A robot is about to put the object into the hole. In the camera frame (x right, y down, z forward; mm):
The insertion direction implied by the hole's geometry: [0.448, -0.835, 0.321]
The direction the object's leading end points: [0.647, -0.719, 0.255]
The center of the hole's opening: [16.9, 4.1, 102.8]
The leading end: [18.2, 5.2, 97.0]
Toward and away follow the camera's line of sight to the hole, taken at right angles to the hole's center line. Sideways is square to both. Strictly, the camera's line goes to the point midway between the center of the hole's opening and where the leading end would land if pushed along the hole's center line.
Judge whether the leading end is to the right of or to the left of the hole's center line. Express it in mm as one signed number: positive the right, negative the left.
2.7
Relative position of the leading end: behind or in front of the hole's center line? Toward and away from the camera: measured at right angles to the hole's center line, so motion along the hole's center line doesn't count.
in front
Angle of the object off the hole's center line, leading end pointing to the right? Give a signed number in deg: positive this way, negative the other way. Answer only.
14
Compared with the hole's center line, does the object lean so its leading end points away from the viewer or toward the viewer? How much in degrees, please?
1 degree toward
